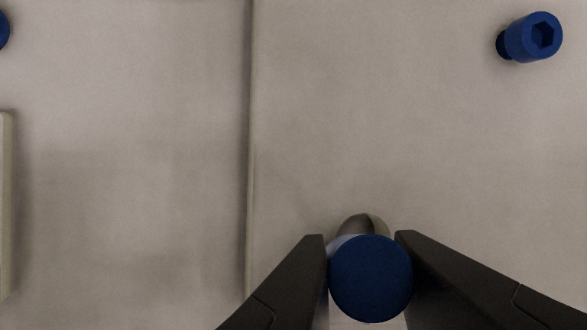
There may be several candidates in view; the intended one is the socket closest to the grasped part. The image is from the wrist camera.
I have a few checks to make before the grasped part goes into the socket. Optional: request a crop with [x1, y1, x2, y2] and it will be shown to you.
[240, 60, 510, 330]
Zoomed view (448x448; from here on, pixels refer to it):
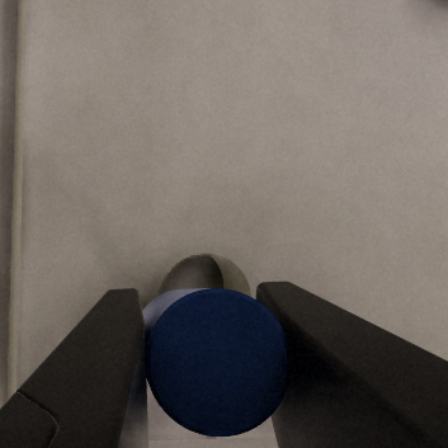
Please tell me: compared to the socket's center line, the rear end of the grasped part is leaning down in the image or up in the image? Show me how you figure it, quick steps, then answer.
Leading end at (182, 337)
30 mm back along its center line: (201, 349)
If it were straight, that would be at (251, 389)
The difference has a component of 39.9 px up in the image
At about 7.51 px/mm, that's 39.9 / 7.51 = 5.3 mm
Its rear end leans asin(5.3 / 30) = 10° that way, so its leading end points down in the image
=> up
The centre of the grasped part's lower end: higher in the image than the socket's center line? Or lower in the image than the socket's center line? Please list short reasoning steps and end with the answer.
Leading end at (182, 337), socket at (204, 303)
Gap along the axis ≈ 2.4 mm
Pushed straight in, it lands at (178, 333)
Its miss has a component of 29.8 px down in the image
Scale that way ≈ 5.81 px/mm
Offset = 29.8 / 5.81 = 5.1 mm
=> lower
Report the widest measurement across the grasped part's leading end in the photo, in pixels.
97 px
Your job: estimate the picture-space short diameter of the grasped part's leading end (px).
95 px
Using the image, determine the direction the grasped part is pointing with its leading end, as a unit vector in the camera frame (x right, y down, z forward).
[0.03, 0.14, 0.99]
